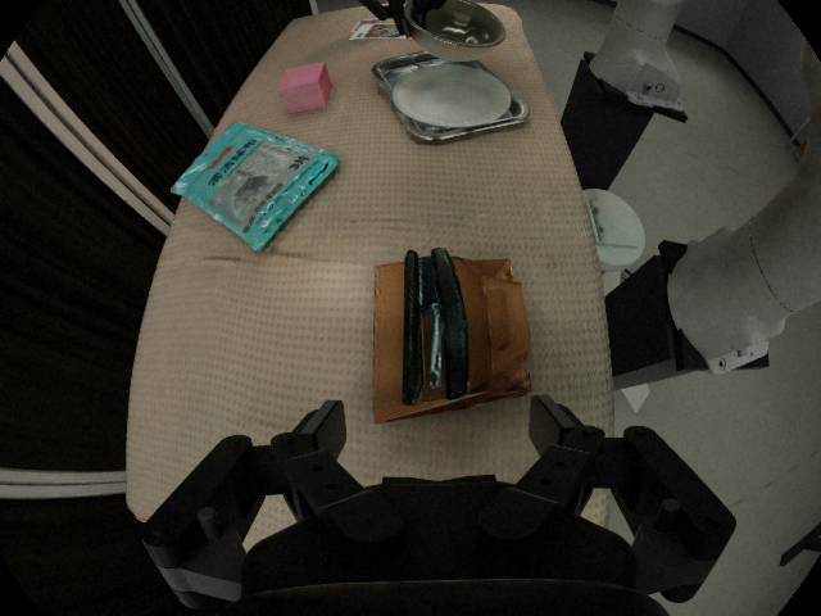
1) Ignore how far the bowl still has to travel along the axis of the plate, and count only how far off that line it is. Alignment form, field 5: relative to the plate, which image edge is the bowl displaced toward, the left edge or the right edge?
Left edge
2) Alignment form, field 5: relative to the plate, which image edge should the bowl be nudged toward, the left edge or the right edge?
Right edge
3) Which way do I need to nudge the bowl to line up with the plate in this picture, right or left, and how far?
Right, 8 mm
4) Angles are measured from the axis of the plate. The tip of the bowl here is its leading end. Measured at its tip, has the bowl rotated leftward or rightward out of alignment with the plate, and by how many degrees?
Leftward, 13°
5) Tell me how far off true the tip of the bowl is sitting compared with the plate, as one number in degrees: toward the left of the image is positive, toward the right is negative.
13°
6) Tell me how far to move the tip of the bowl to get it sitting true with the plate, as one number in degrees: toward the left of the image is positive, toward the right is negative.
-13°
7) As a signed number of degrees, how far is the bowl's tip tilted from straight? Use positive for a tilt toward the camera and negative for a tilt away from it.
-10°
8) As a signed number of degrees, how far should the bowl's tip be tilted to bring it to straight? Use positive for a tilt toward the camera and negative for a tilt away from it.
+10°
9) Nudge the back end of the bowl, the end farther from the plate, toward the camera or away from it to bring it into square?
Away from it
